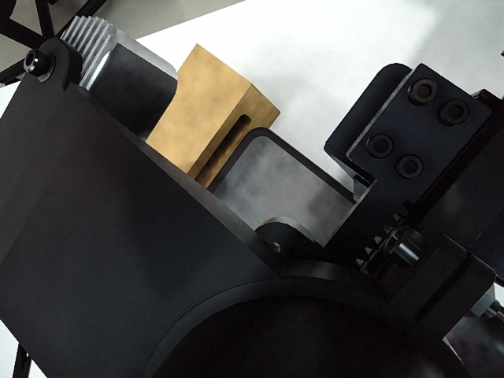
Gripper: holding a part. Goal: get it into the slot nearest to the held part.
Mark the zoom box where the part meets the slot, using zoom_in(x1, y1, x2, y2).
zoom_in(100, 30, 310, 240)
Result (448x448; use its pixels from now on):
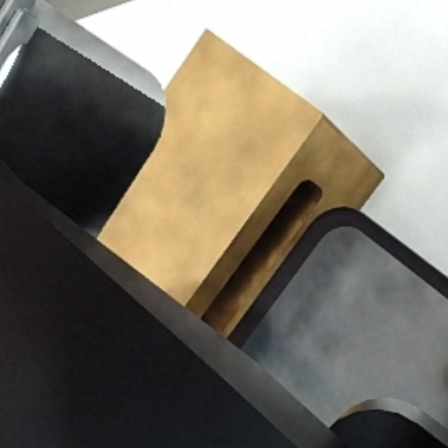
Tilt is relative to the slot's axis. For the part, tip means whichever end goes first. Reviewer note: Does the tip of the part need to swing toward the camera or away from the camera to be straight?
The tip needs to swing 9° toward the camera.
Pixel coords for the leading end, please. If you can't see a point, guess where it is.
(255, 309)
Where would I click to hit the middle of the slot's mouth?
(226, 305)
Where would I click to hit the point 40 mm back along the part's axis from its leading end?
(354, 402)
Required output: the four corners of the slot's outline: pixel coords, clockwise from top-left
(304, 175), (326, 191), (158, 418), (126, 419)
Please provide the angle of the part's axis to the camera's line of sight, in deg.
56 degrees
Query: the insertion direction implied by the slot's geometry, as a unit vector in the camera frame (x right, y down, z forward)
[-0.71, -0.62, 0.34]
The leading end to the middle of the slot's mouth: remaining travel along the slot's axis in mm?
7.5 mm
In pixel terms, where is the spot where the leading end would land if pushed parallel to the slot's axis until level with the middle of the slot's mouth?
(236, 292)
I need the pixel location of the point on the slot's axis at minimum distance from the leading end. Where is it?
(245, 321)
